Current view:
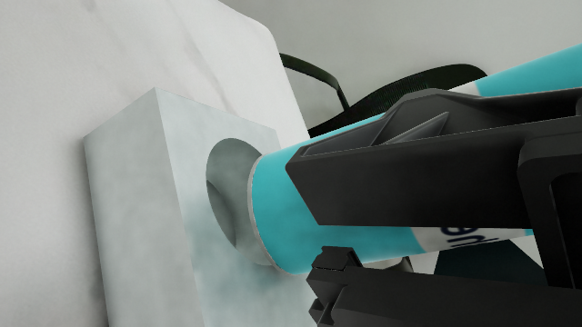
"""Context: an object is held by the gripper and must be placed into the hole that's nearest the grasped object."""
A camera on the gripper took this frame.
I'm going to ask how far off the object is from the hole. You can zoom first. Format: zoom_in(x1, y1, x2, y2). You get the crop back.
zoom_in(110, 40, 370, 300)
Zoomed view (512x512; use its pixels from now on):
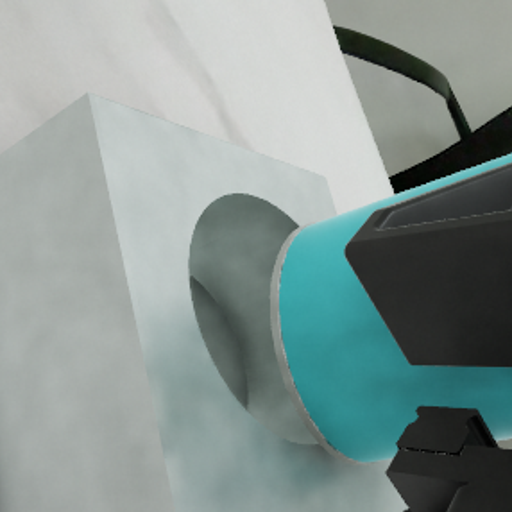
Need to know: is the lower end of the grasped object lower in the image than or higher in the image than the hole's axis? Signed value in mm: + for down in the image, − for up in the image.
12.0
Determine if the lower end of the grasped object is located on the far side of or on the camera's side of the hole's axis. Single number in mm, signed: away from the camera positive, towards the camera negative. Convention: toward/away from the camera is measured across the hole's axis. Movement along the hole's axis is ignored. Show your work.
Leading end at (344, 339), hole at (284, 312)
Gap along the axis ≈ 3.8 mm
Pushed straight in, it lands at (332, 344)
Its miss has a component of 32.8 px away from the camera
Scale that way ≈ 2.06 px/mm
Offset = 32.8 / 2.06 = 15.9 mm
=> 15.9
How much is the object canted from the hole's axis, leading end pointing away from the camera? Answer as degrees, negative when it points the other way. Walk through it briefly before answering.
If it were straight, the object would be seen about 61° from end-on
It's seen about 60° from end-on
Its back end leans 61 - 60 = 1° towards the camera, so its leading end points away from the camera
=> 1
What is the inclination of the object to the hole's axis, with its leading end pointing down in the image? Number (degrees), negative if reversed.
-6
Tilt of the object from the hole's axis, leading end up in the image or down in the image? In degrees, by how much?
up, 6 deg
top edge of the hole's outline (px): (235, 193)
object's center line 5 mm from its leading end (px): (360, 335)
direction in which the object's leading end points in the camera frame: [-0.85, 0.28, 0.45]
